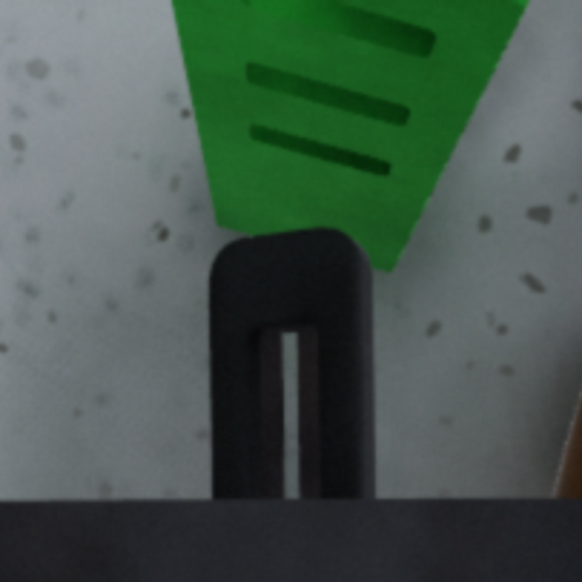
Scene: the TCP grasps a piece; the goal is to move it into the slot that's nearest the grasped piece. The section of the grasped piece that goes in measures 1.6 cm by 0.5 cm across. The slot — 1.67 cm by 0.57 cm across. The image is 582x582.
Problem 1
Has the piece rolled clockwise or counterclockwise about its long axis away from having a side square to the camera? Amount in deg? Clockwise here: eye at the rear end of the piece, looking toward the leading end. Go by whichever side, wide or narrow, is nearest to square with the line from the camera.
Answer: counterclockwise, 24°
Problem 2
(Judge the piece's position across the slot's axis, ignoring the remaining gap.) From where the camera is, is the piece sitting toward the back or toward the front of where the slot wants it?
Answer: front
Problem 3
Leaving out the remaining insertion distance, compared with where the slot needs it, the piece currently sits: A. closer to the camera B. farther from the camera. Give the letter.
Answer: A
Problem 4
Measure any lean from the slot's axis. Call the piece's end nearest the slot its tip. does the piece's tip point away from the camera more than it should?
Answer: yes
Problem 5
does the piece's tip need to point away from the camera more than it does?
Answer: no
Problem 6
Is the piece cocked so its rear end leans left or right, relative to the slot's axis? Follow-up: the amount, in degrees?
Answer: right, 14°
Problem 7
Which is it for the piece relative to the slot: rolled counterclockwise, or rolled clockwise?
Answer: counterclockwise
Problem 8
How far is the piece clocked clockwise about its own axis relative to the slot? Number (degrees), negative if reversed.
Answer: -26
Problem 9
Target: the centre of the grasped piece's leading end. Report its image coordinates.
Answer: [289, 236]
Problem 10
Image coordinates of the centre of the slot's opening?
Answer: [327, 95]
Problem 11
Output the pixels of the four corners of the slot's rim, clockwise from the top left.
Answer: [245, 59], [411, 107], [404, 127], [246, 82]
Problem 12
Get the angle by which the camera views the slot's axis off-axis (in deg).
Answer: 70°
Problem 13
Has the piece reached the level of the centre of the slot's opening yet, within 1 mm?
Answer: no
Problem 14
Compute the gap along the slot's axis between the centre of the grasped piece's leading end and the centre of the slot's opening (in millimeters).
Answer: 15.4 mm
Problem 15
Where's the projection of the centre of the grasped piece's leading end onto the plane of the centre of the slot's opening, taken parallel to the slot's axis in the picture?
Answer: [326, 80]
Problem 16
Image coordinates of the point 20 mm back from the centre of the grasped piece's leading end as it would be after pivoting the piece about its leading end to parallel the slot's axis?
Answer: [241, 436]
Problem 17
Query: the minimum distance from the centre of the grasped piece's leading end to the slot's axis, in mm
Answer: 3.6 mm
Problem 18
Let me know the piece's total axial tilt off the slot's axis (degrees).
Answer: 15°
